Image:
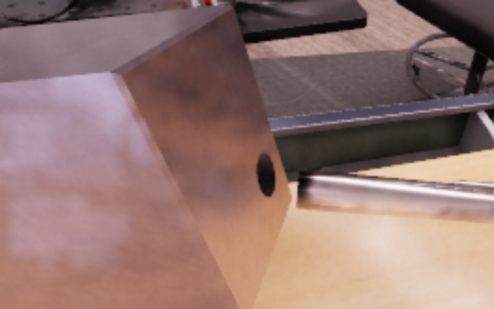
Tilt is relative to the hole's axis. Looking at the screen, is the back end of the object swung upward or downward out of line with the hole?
downward
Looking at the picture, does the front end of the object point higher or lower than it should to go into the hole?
higher
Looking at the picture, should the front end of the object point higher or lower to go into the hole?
lower
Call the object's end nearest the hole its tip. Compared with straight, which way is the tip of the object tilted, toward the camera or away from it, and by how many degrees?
Toward the camera, 16°
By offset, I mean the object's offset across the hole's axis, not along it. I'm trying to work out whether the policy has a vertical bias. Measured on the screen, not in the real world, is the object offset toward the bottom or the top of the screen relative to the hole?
Bottom
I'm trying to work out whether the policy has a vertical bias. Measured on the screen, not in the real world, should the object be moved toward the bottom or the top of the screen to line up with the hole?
Top
